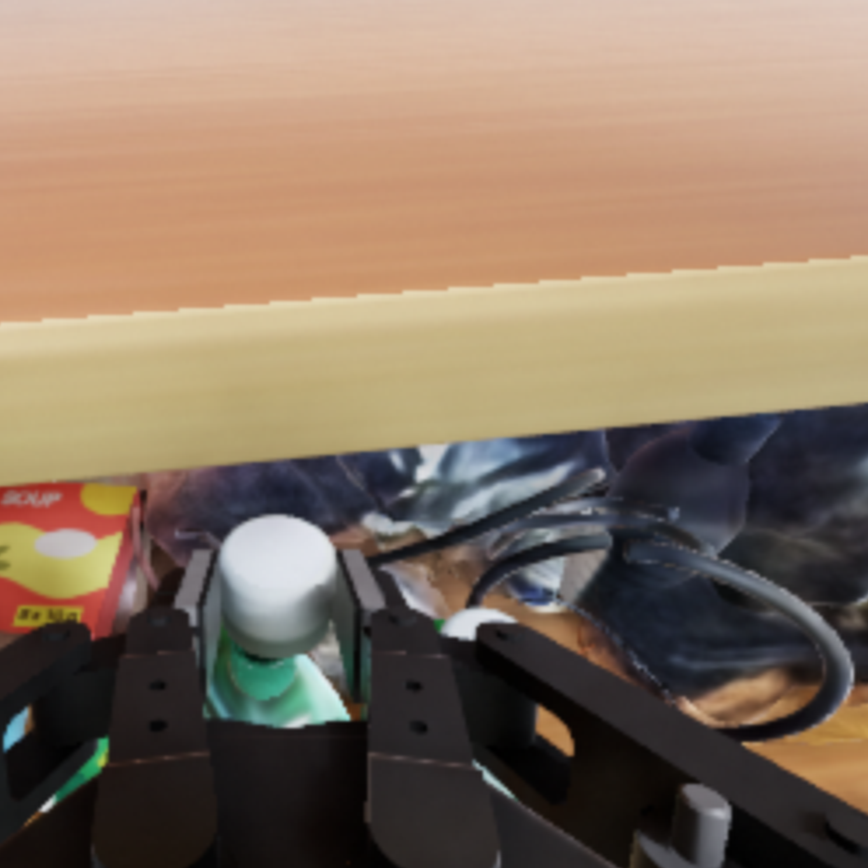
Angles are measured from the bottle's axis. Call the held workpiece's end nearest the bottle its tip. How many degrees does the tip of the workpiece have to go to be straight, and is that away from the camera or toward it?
8°, away from the camera
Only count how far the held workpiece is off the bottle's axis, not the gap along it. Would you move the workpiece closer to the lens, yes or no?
No
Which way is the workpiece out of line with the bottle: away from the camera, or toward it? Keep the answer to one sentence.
It is out of line toward the camera.
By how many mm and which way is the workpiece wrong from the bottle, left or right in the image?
4.0 mm right
